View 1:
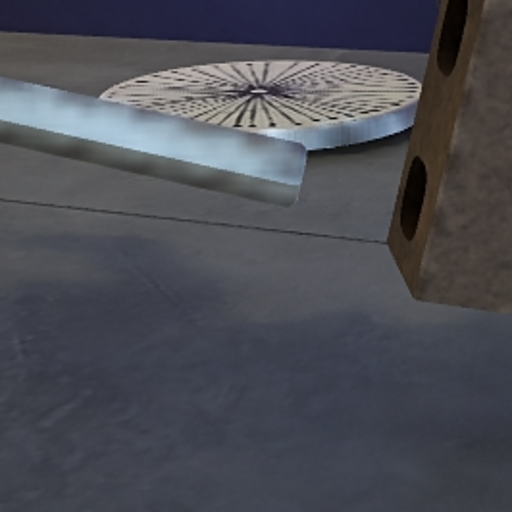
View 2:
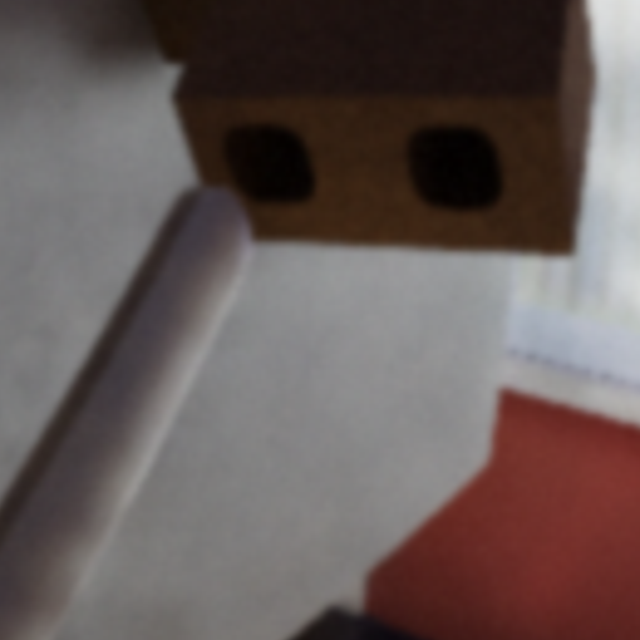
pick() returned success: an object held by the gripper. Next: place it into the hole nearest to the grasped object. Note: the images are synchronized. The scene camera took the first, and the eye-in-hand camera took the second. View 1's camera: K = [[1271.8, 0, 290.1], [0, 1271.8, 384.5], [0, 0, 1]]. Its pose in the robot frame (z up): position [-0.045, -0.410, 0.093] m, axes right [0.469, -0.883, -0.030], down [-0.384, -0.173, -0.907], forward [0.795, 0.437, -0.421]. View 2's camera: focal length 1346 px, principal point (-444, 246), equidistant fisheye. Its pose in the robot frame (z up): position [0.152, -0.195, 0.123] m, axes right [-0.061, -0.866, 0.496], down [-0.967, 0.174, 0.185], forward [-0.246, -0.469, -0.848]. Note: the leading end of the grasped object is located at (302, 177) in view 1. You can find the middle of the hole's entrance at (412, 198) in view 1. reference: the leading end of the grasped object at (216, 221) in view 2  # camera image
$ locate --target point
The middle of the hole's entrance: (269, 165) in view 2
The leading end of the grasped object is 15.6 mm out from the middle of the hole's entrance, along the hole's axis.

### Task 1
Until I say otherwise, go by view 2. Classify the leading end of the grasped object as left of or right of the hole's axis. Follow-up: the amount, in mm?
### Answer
3.4 mm left
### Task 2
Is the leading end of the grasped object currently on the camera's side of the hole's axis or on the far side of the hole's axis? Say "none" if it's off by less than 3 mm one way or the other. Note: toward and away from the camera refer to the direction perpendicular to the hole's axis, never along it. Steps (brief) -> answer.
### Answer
View 2: leading end at (216, 221), hole at (269, 165)
View 1: leading end at (302, 177), hole at (412, 198)
Let g be the gap along the axis, d the offset away from view 2's camera, and s the offset to the right in view 2
s ≈ -3.4 mm
In view 2 it looks 8.2 mm out along the axis: 0.71 g + 0.7 d + 0.01 s = 8.2
In view 1 it looks 16.5 mm out along the axis: 0.97 g - 0.16 d - 0.16 s = 16.5
Solving: g = 15.8 mm, d = -4.2 mm
Final answer: Camera's side
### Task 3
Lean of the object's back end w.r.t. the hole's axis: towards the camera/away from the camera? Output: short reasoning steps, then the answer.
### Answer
Leading end at (216, 221)
50 mm back along its center line: (26, 547)
If it were straight, that would be at (44, 592)
The difference has a component of 27.4 px towards the camera
At about 4.68 px/mm, that's 27.4 / 4.68 = 5.9 mm
Its back end leans asin(5.9 / 50) = 7° that way, so its leading end points away from the camera
Final answer: Towards
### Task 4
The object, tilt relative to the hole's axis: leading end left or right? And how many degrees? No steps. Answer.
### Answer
4° right
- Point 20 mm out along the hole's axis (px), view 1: (277, 177)
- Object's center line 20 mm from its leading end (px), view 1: (168, 151)
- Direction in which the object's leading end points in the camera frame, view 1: [0.98, 0.19, 0.03]
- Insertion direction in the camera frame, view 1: [0.98, 0.13, 0.16]
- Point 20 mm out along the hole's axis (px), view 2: (223, 283)
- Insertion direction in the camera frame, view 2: [0.57, -0.70, 0.43]
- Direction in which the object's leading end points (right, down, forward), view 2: [0.64, -0.60, 0.49]
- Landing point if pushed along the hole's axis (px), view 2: (252, 131)
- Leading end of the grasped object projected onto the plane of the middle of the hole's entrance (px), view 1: (405, 193)
